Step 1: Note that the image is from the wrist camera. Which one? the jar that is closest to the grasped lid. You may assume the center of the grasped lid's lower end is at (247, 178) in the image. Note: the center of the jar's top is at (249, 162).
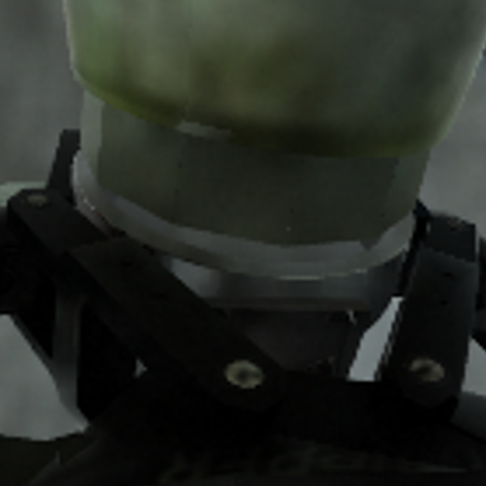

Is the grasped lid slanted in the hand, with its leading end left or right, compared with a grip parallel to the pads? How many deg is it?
1° right
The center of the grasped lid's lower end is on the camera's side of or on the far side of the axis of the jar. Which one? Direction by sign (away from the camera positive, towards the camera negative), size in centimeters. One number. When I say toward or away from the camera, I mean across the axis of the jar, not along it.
0.6
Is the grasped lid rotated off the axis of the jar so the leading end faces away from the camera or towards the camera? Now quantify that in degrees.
1° towards
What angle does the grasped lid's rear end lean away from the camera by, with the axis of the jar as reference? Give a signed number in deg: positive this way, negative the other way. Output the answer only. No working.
1
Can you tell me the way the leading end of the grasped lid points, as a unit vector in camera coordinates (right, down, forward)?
[0.10, -0.92, -0.37]
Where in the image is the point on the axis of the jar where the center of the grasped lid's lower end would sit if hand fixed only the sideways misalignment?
(244, 189)
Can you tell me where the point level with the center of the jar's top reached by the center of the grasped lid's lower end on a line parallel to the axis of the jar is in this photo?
(252, 151)
